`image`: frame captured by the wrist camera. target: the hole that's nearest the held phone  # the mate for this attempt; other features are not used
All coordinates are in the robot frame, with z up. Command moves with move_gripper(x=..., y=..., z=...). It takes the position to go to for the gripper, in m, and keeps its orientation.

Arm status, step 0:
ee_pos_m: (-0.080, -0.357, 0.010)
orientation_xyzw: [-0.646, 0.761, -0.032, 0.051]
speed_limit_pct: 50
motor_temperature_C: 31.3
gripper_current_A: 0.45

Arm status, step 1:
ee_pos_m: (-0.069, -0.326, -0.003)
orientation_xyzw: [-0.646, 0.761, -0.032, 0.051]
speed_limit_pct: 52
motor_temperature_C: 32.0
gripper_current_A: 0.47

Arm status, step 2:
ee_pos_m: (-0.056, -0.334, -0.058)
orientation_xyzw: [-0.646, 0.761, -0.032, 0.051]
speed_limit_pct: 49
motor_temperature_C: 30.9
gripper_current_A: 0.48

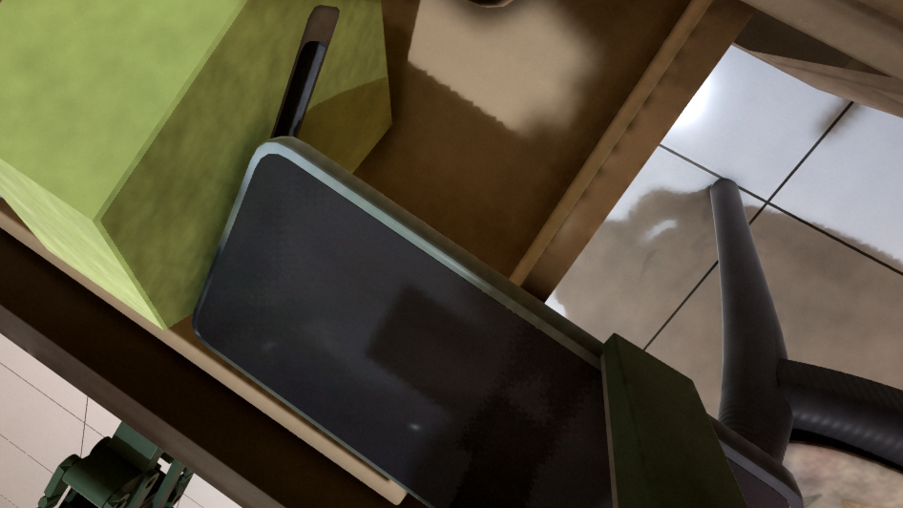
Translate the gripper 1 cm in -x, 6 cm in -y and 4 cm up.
move_gripper(x=-0.066, y=-0.394, z=-0.018)
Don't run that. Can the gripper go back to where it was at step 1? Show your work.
Now at (-0.056, -0.334, -0.058)
Move by (-0.013, 0.008, 0.055)
x: -0.056 - 0.013 = -0.069
y: -0.334 + 0.008 = -0.326
z: -0.058 + 0.055 = -0.003
Answer: move_gripper(x=-0.069, y=-0.326, z=-0.003)
